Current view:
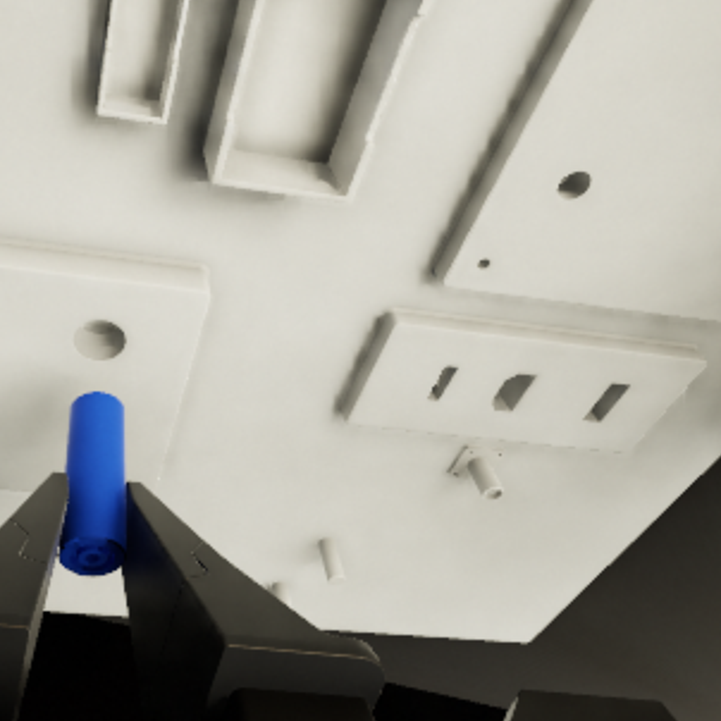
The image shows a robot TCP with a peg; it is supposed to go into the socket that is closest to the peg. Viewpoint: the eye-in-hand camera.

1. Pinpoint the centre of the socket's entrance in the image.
(99, 341)
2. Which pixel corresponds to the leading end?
(97, 410)
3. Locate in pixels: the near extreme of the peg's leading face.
(98, 390)
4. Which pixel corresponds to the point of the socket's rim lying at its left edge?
(72, 340)
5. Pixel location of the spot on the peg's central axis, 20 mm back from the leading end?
(95, 463)
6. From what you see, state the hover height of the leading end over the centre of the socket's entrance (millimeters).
25
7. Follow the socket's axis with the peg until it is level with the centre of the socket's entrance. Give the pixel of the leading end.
(99, 354)
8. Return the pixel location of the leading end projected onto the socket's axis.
(97, 396)
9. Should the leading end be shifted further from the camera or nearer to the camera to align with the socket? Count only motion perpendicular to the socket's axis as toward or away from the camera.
Nearer
